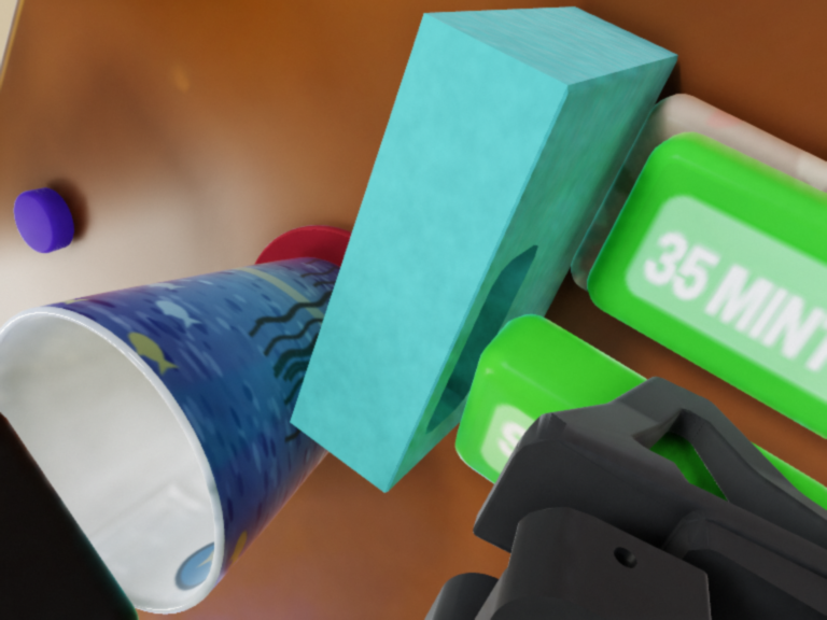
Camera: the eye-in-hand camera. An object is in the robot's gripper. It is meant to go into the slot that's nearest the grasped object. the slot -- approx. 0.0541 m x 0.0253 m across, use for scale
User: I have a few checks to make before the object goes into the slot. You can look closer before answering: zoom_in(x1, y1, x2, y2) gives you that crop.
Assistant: zoom_in(190, 120, 610, 540)
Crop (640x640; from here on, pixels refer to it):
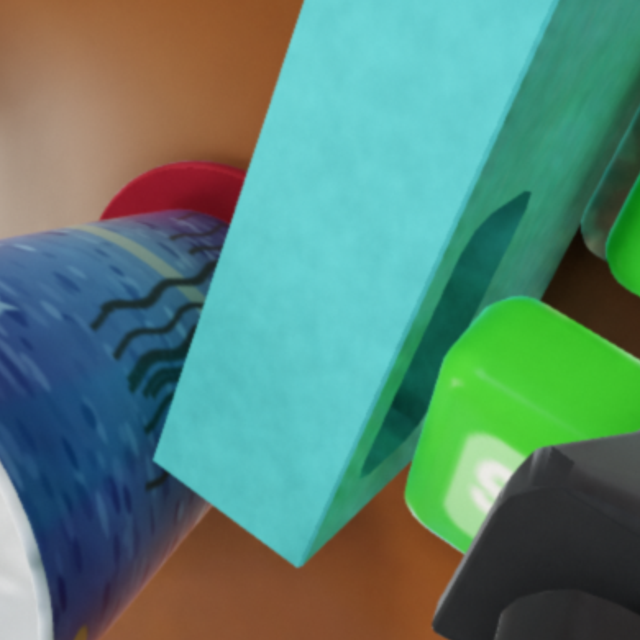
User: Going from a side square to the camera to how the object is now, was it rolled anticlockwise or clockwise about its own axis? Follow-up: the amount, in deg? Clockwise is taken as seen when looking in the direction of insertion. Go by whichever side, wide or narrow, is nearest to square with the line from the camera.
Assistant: clockwise, 34 degrees
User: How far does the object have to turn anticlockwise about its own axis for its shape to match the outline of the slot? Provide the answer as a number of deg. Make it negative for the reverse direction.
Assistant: -21
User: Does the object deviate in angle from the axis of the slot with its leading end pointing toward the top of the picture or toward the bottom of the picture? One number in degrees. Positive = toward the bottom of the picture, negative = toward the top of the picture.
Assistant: 0
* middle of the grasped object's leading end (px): (442, 398)
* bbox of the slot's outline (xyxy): [350, 180, 540, 491]
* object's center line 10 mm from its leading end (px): (495, 432)
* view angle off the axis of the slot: 78 degrees
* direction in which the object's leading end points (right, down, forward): [-0.80, -0.51, 0.30]
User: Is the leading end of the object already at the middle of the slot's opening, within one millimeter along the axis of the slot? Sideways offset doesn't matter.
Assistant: no
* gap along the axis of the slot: 5.2 mm
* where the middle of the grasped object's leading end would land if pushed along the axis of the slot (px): (416, 381)
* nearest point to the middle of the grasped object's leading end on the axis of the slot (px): (470, 356)
